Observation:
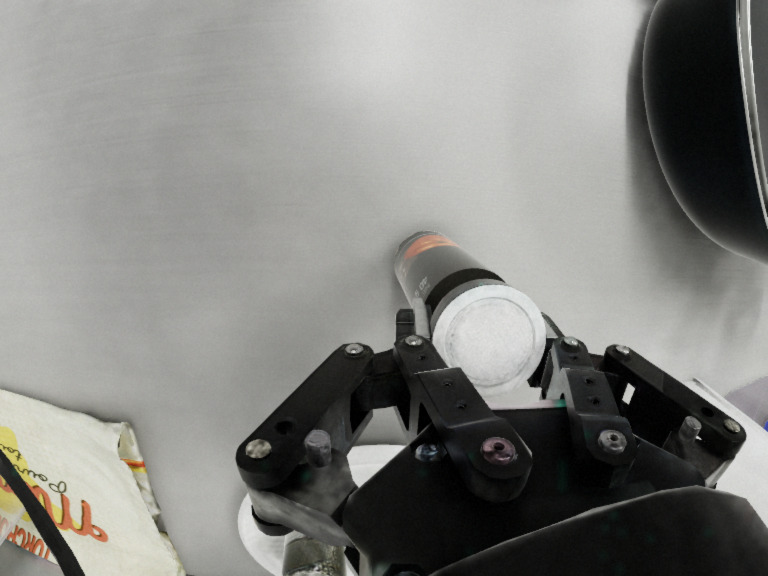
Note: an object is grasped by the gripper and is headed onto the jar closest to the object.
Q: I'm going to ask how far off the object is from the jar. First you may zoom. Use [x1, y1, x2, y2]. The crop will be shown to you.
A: [330, 230, 550, 450]
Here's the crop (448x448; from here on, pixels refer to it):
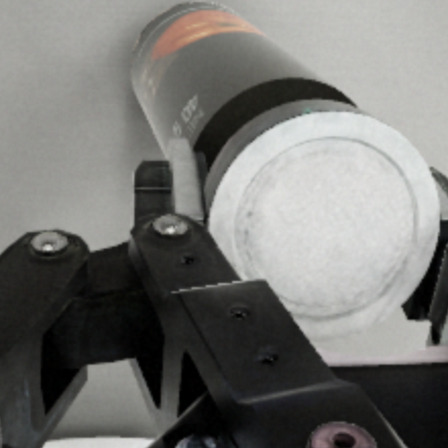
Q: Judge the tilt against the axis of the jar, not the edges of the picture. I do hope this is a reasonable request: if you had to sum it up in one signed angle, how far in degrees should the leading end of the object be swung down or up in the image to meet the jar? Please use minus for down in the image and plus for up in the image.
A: +7.9°
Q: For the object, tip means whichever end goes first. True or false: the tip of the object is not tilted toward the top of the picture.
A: True
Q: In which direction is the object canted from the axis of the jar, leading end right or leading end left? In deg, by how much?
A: 6.7° right
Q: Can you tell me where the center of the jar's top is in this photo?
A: (284, 175)
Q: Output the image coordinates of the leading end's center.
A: (311, 210)
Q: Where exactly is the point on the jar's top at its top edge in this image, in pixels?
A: (291, 76)
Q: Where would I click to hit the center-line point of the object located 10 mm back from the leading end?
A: (324, 227)
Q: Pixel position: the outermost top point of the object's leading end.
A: (317, 99)
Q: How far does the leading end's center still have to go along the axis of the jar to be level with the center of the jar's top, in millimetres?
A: 18 mm
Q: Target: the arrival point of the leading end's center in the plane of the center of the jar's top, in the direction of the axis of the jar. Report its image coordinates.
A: (282, 173)
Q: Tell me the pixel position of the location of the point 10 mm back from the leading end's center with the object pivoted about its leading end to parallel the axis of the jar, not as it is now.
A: (330, 234)
